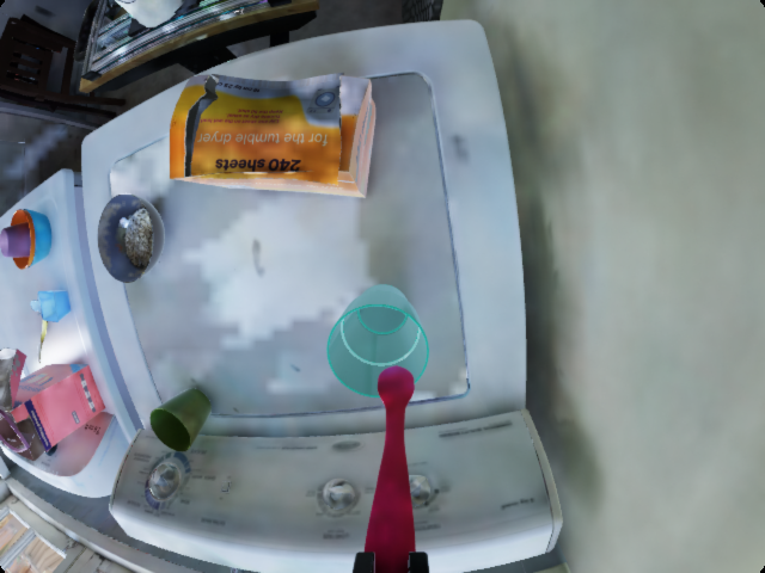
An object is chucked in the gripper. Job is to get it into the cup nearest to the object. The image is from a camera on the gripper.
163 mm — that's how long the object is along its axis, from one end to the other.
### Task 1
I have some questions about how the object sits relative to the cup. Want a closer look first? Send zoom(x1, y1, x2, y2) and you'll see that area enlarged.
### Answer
zoom(290, 270, 500, 480)
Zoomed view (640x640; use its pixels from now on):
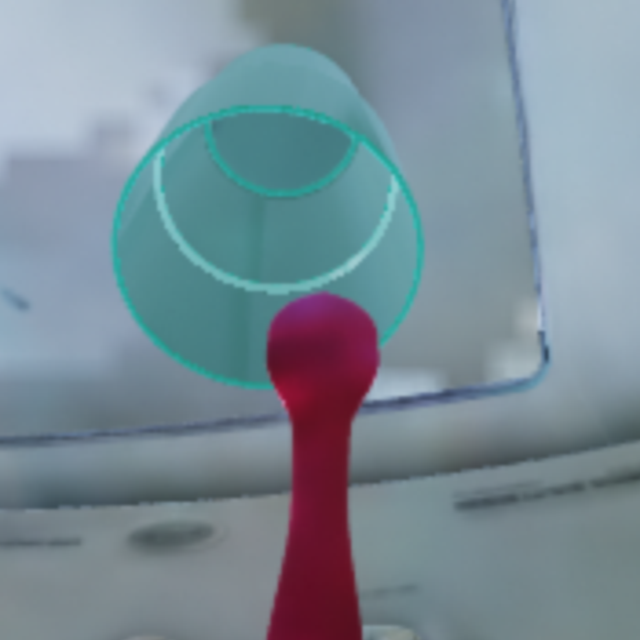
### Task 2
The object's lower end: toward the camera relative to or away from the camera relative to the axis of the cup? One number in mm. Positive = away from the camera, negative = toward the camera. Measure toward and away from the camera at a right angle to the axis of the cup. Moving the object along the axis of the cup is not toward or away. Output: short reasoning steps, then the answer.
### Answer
Leading end at (324, 295), cup at (266, 256)
Gap along the axis ≈ 32.8 mm
Pushed straight in, it lands at (324, 244)
Its miss has a component of 15.3 px toward the camera
Scale that way ≈ 3.35 px/mm
Offset = 15.3 / 3.35 = 4.6 mm
Final answer: -4.6
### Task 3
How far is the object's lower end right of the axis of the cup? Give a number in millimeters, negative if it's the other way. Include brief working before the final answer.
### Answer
Leading end at (324, 295), cup at (266, 256)
Gap along the axis ≈ 32.8 mm
Pushed straight in, it lands at (324, 244)
Its miss has a component of 56.9 px right
Scale that way ≈ 3.68 px/mm
Offset = 56.9 / 3.68 = 15.5 mm
Final answer: 15.5
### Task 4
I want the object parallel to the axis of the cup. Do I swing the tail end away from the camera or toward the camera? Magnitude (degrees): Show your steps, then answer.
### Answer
If it were straight, the object would be seen about 26° from end-on
It's seen about 33° from end-on
Its tail end leans 33 - 26 = 7° away from the camera, so its leading end points toward the camera
Final answer: Toward, 7°
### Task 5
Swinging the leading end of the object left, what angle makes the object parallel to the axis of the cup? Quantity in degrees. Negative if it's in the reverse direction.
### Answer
1
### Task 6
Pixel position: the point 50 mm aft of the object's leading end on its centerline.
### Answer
(320, 428)
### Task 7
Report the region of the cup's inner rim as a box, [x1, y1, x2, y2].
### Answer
[118, 112, 417, 384]
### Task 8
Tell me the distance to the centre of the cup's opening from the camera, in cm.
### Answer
27.5 cm
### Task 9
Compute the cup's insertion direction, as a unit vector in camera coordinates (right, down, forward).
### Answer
[0.04, -0.20, 0.98]
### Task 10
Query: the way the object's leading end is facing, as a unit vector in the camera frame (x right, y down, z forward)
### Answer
[0.05, -0.32, 0.95]
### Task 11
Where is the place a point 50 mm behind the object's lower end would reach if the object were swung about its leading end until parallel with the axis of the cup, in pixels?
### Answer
(325, 403)
